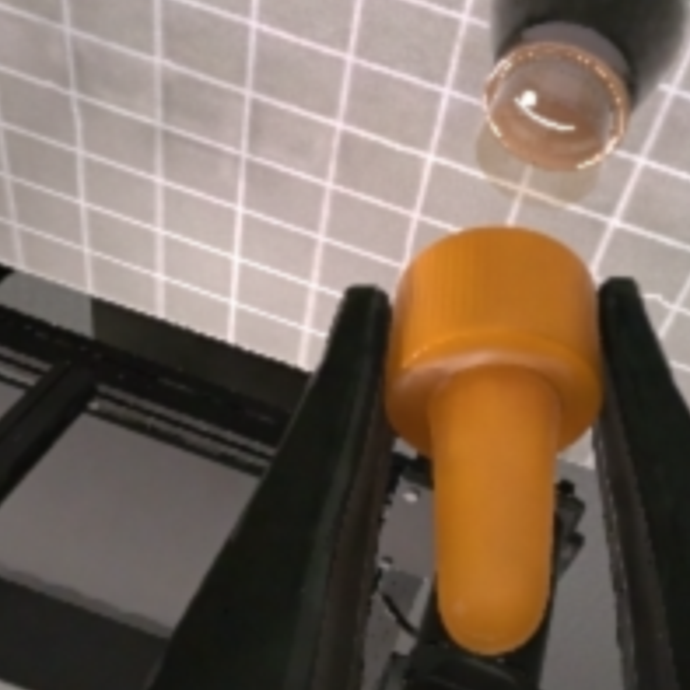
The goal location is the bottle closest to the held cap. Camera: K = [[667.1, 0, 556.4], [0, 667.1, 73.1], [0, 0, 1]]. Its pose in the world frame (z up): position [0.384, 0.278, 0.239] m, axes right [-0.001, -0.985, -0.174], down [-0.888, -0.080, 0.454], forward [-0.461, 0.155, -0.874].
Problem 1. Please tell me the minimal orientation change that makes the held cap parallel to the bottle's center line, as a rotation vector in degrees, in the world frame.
[-14, 1, 0]
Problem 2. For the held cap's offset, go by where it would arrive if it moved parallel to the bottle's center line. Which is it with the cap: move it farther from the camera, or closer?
Move it closer to the camera, 8 mm.
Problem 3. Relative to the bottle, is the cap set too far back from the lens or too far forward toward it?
Too far back from the lens, 8 mm.
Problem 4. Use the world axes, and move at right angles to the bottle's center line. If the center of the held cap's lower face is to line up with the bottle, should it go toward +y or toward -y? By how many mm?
-y, 1 mm
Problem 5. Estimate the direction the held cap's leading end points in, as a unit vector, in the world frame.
[0.01, 0.24, -0.97]
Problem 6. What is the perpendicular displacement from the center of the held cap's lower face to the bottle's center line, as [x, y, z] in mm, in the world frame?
[7.7, -0.9, 0.0]
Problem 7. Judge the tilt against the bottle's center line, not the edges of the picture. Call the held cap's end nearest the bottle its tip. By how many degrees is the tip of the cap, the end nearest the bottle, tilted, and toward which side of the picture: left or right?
14° to the left
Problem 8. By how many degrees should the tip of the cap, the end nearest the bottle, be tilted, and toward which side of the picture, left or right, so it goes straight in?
14° to the right
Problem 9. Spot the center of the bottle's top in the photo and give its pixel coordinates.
(552, 117)
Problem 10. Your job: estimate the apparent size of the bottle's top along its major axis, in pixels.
125 px
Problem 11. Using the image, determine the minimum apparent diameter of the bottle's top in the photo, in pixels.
104 px
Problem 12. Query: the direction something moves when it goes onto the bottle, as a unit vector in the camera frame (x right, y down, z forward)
[0.17, -0.45, 0.87]
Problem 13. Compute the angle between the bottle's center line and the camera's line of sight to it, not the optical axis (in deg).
33 deg
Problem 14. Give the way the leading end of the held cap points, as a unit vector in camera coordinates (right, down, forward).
[-0.07, -0.47, 0.88]
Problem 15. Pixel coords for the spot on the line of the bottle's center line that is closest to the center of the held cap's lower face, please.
(500, 264)
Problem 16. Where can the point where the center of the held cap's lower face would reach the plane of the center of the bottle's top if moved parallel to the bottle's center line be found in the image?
(548, 147)
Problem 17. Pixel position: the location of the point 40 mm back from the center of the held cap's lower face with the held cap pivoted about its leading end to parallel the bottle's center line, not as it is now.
(401, 585)
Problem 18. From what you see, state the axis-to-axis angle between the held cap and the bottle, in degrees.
14 deg
